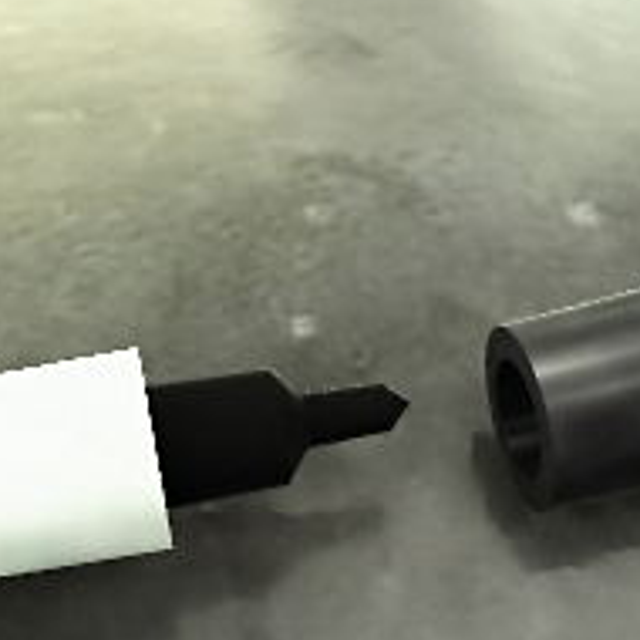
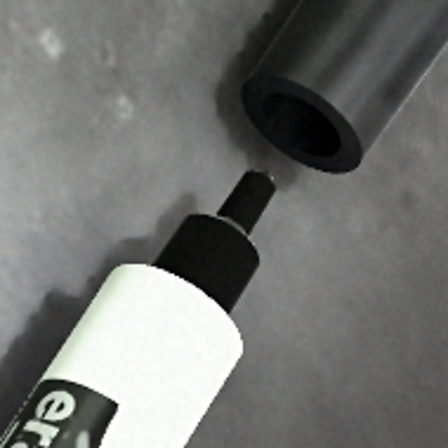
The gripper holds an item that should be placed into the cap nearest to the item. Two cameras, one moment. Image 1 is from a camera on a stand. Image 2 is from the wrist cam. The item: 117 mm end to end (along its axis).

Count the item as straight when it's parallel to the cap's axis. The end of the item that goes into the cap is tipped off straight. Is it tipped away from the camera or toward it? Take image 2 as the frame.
away
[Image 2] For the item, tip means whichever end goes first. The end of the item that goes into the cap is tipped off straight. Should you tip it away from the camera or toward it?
toward
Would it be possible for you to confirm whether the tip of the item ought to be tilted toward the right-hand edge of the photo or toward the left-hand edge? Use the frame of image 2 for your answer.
It ought to be tilted toward the right-hand edge.
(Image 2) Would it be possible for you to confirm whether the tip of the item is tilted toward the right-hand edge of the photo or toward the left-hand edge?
It is tilted toward the left-hand edge.
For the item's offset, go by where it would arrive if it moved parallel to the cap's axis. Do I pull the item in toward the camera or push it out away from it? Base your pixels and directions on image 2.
Push it out away from the camera, 3.6 mm.
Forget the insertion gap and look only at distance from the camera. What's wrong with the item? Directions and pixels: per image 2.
Too close to the camera.
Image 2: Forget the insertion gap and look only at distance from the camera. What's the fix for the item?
Move it away from the camera.
